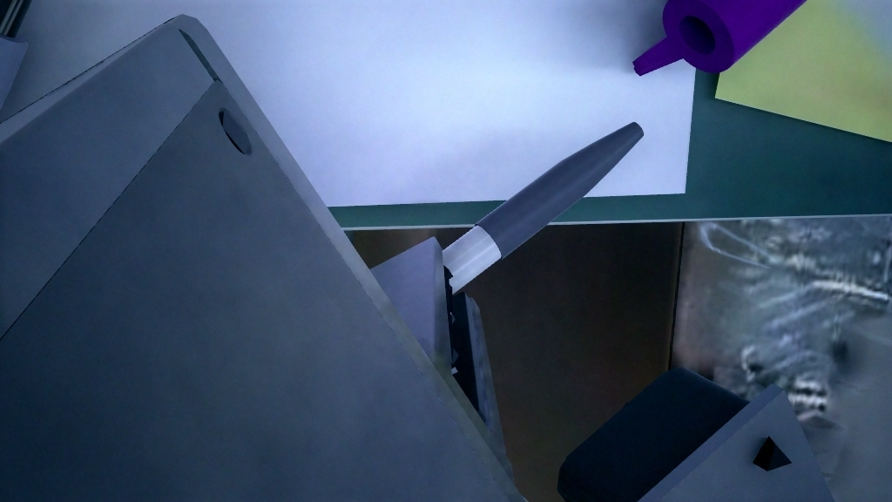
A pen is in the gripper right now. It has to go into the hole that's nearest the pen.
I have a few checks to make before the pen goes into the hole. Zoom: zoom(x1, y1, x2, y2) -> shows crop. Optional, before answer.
zoom(530, 0, 810, 280)
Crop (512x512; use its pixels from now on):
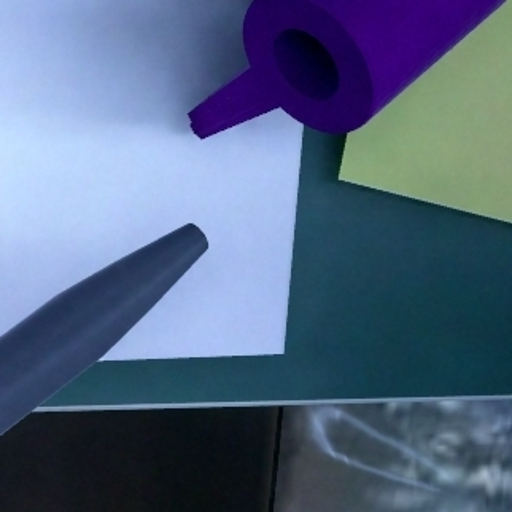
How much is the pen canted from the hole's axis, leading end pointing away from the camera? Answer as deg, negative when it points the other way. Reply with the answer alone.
-2
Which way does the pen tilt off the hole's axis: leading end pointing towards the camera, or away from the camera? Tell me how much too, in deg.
towards, 2°
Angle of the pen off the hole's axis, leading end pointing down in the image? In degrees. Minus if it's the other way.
3
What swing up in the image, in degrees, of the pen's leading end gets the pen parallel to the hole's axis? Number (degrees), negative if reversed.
3
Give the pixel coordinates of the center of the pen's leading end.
[198, 235]
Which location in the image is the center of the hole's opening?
[305, 64]
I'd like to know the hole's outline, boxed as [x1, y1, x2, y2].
[273, 28, 338, 100]
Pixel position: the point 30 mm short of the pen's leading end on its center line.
[34, 359]
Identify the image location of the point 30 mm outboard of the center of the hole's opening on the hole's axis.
[160, 187]
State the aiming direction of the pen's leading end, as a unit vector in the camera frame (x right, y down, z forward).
[0.79, -0.59, 0.19]
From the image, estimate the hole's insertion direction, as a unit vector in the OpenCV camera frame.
[0.74, -0.63, 0.23]
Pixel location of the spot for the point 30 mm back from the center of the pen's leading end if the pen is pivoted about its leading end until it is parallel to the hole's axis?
[44, 368]
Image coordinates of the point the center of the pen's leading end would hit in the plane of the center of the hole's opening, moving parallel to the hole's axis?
[343, 110]
